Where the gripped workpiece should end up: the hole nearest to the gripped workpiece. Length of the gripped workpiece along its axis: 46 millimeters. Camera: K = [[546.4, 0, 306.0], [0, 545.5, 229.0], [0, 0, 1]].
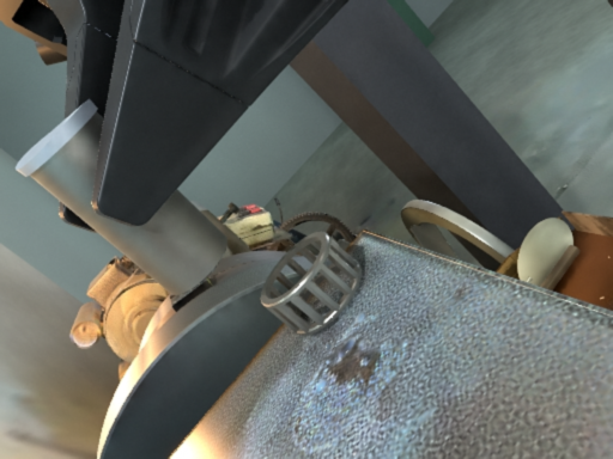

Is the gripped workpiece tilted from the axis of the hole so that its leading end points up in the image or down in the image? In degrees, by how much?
3° down
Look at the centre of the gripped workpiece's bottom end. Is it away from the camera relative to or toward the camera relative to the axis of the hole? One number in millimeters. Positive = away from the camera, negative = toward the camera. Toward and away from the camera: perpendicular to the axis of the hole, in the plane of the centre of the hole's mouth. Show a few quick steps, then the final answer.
Leading end at [199, 265], hole at [293, 267]
Gap along the axis ≈ 17.8 mm
Pushed straight in, it lands at [250, 307]
Its miss has a component of 6.3 px away from the camera
Scale that way ≈ 1.27 px/mm
Offset = 6.3 / 1.27 = 5.0 mm
=> 5.0
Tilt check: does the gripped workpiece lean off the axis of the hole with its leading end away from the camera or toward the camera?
away
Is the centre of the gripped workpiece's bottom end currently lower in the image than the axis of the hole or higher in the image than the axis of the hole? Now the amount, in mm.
15.0 mm lower
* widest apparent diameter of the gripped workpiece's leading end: 79 px
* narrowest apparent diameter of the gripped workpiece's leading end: 29 px
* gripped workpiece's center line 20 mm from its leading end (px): [140, 212]
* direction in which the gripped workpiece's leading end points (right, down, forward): [0.61, 0.66, 0.45]
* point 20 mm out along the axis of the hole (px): [235, 216]
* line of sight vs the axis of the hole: 70°
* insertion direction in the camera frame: [0.70, 0.65, 0.31]
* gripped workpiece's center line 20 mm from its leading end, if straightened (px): [136, 213]
